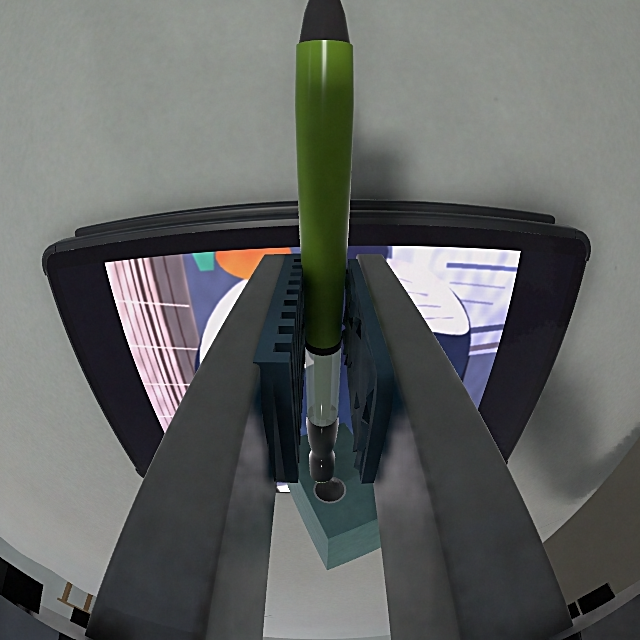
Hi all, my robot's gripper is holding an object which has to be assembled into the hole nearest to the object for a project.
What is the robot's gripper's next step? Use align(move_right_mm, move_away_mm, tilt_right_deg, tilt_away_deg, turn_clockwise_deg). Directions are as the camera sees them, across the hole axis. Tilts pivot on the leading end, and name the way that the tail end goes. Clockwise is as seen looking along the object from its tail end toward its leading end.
align(3.3, -2.6, 0, 8, 0)
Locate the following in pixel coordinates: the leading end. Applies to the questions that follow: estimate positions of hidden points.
[321, 473]
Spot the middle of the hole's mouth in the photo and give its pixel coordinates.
[329, 489]
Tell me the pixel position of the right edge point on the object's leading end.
[333, 473]
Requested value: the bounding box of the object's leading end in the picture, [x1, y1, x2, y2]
[309, 463, 333, 484]
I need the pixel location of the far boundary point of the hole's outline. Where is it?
[329, 477]
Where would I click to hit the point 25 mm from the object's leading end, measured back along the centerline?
[322, 441]
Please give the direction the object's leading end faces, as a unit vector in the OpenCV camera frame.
[0.00, 0.80, 0.60]
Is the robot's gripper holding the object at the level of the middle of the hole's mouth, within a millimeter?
no
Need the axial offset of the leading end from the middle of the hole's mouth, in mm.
8.0
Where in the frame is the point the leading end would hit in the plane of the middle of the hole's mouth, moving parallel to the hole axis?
[321, 484]
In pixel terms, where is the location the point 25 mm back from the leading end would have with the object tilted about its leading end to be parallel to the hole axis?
[321, 433]
